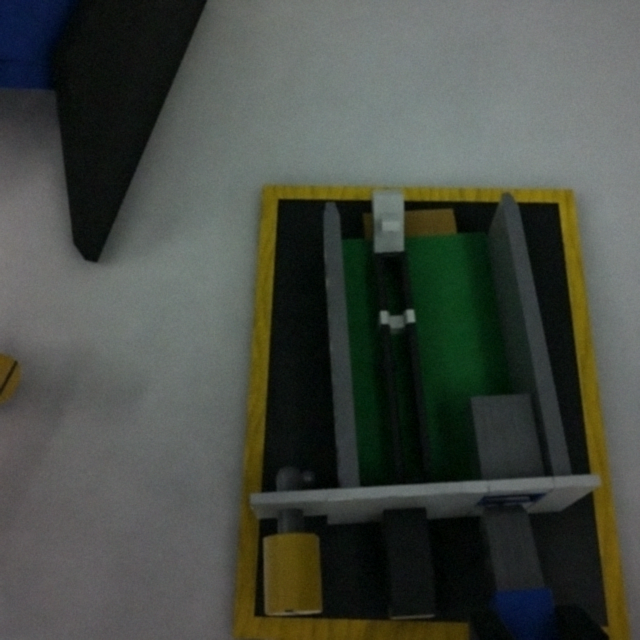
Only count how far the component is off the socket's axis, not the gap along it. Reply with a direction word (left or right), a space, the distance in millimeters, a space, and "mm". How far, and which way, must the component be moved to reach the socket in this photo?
right 3.1 mm
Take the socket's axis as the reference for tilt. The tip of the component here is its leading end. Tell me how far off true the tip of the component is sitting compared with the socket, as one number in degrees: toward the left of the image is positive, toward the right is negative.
2°
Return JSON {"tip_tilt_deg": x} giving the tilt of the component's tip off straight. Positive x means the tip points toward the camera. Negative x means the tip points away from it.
{"tip_tilt_deg": -10}
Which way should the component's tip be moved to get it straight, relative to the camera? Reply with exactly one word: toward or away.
toward
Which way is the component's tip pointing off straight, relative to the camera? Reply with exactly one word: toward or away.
away
